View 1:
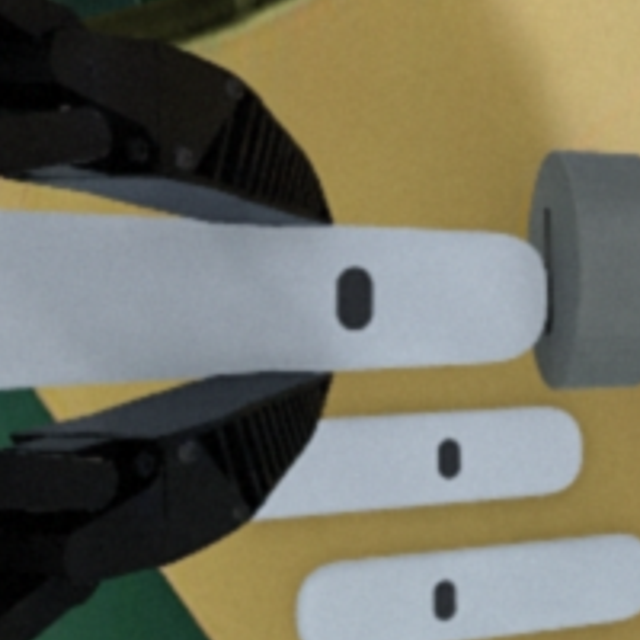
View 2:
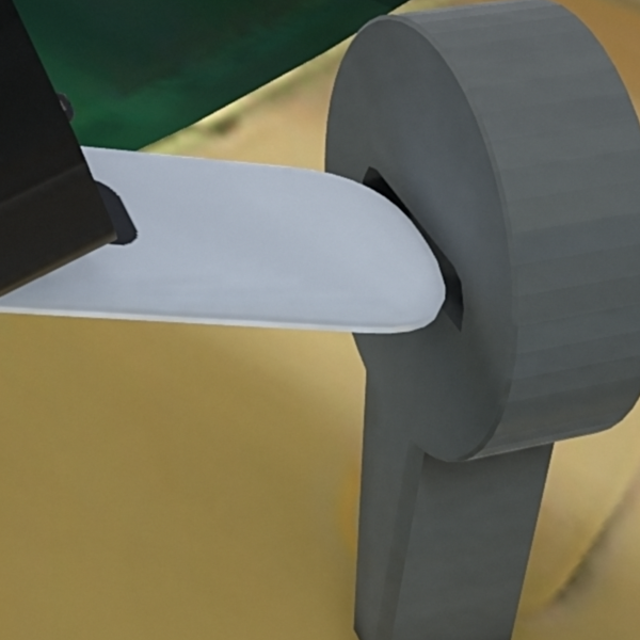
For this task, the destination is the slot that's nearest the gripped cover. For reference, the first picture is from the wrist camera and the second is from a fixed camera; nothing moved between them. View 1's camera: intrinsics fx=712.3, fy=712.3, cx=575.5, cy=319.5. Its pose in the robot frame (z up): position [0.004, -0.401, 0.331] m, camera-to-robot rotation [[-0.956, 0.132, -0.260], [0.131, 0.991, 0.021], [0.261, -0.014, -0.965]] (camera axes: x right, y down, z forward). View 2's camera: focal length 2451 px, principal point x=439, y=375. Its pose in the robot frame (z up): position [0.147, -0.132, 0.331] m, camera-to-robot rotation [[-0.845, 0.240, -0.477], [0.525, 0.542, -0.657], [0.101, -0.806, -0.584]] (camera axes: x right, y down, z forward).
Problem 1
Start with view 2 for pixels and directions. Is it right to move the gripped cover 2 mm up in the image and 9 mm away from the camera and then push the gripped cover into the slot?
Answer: No. Swing the gripped cover's back end 11.9° down in the image and 9.7° away from the camera, pivoting on its leading end. Roll it 5.5° counterclockwise, as seen from its back end. Then make that move, and guide it straight in.

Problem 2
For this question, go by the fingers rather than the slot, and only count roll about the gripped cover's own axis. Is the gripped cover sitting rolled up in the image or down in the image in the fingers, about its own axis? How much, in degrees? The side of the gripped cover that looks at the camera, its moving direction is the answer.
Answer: down, 1.4°
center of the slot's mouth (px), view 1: x=548, y=271
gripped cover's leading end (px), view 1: x=546, y=297
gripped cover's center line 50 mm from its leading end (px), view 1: x=385, y=298
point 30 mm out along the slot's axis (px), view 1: x=452, y=270
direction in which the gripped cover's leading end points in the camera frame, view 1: [0.86, -0.02, 0.51]
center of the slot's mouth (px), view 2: x=411, y=241
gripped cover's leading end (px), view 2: x=427, y=252
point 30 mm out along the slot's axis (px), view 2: x=242, y=269
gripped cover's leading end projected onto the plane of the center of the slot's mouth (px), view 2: x=435, y=251
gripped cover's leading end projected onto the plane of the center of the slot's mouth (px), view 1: x=551, y=297
